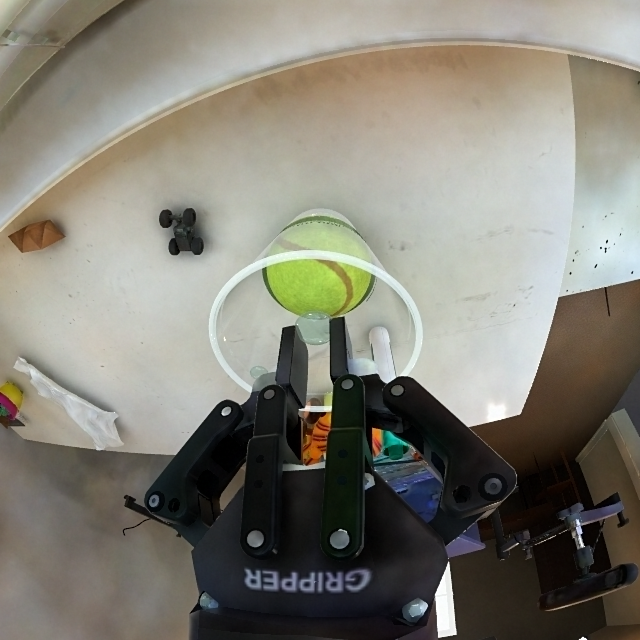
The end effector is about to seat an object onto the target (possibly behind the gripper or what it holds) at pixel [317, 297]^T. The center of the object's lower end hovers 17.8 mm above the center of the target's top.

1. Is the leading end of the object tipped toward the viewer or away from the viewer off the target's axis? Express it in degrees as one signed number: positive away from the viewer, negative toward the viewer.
-1

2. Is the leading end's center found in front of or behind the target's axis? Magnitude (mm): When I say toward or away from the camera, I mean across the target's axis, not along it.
behind, 3.9 mm

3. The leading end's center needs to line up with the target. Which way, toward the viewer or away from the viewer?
toward

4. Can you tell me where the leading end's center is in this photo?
(315,324)

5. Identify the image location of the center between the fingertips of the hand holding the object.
(318,335)

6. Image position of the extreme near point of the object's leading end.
(316,308)

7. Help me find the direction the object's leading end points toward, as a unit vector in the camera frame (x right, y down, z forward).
[0.02, -0.65, 0.76]

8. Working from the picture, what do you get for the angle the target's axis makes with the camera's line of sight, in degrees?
35°

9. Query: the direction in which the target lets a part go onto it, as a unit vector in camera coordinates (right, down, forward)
[0.03, -0.63, 0.78]

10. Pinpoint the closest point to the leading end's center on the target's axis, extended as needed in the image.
(316,318)

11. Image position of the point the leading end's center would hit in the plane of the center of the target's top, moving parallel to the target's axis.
(316,303)

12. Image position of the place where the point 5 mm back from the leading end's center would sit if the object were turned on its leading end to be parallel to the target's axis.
(315,331)

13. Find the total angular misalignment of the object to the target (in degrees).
2°
